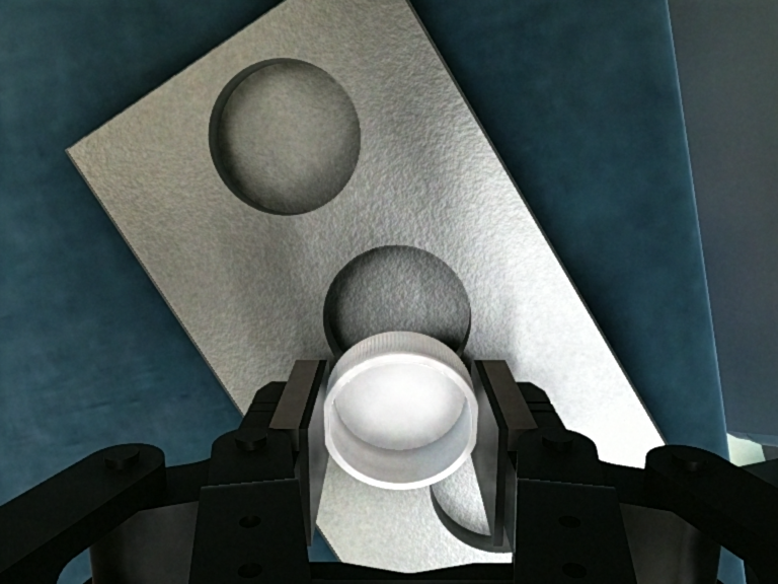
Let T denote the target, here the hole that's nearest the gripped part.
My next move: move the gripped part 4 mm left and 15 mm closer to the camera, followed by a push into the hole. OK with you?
Not yet. Tilt the gripped part's rear end 6° left and 12° closer to the camera, pivoting on its leading end. Then make that move, and guide it straight in.
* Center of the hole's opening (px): [396, 319]
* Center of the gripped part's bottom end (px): [399, 391]
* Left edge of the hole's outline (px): [323, 305]
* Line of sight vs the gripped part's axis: 31°
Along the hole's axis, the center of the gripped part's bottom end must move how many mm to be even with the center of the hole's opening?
Can't tell exactly from nearly end-on: roughly 0 to 11 mm. A look from the side would help.
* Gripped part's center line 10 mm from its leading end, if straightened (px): [397, 406]
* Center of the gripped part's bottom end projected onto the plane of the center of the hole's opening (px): [400, 384]
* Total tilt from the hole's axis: 13°
